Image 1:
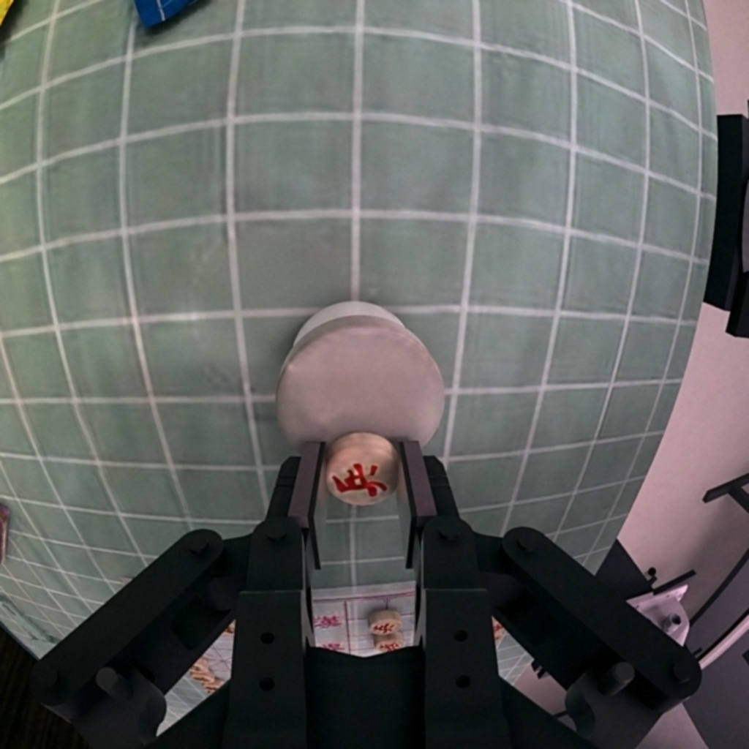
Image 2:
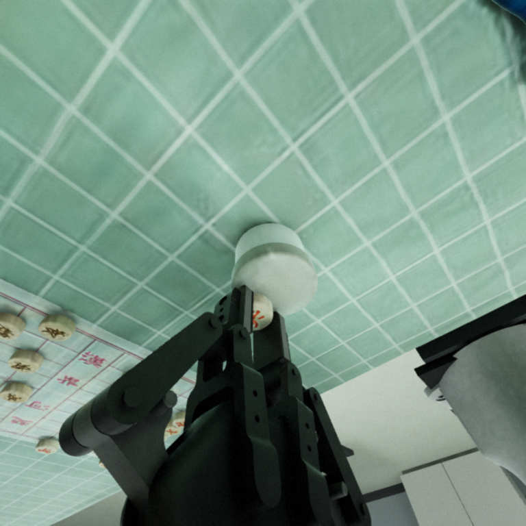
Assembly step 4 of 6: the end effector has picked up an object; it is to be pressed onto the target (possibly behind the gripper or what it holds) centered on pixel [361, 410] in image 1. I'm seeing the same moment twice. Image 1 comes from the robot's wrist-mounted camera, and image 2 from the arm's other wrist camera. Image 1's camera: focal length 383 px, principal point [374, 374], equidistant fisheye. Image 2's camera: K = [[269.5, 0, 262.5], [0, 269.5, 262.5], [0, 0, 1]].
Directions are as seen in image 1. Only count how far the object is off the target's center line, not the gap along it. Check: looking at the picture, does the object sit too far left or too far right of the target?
Too far left

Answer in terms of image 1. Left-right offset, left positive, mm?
2.6 mm

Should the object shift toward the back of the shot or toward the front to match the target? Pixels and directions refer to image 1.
Toward the front

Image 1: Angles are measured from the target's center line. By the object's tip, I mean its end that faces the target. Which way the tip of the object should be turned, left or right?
It should be turned to the left.
